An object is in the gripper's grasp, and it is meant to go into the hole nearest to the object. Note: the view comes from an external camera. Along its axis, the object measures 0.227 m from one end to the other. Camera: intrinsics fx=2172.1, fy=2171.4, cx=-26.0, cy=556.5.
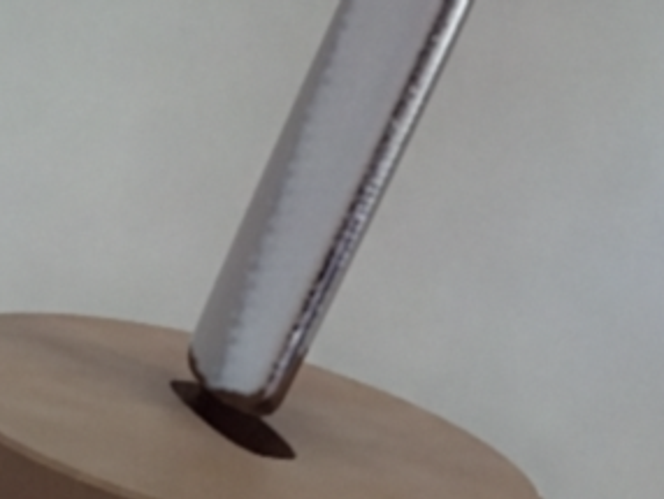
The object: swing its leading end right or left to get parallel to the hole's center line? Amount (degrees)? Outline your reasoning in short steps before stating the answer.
Leading end at (224, 393)
30 mm back along its center line: (350, 116)
If it were straight, that would be at (305, 103)
The difference has a component of 47.6 px right
At about 10.34 px/mm, that's 47.6 / 10.34 = 4.6 mm
Its tail end leans asin(4.6 / 30) = 9° that way, so its leading end points left
Final answer: 9 degrees right
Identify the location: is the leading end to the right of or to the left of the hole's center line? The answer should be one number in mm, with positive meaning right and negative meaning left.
-1.3
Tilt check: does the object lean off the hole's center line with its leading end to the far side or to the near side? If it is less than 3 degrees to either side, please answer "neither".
near side
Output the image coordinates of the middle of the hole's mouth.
(230, 418)
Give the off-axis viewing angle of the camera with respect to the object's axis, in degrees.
80
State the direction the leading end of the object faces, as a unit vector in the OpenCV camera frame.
[-0.38, 0.88, 0.29]
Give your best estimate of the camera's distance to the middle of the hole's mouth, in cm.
22.1 cm
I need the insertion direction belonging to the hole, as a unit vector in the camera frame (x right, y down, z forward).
[-0.22, 0.91, 0.35]
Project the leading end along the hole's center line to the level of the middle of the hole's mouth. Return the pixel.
(220, 407)
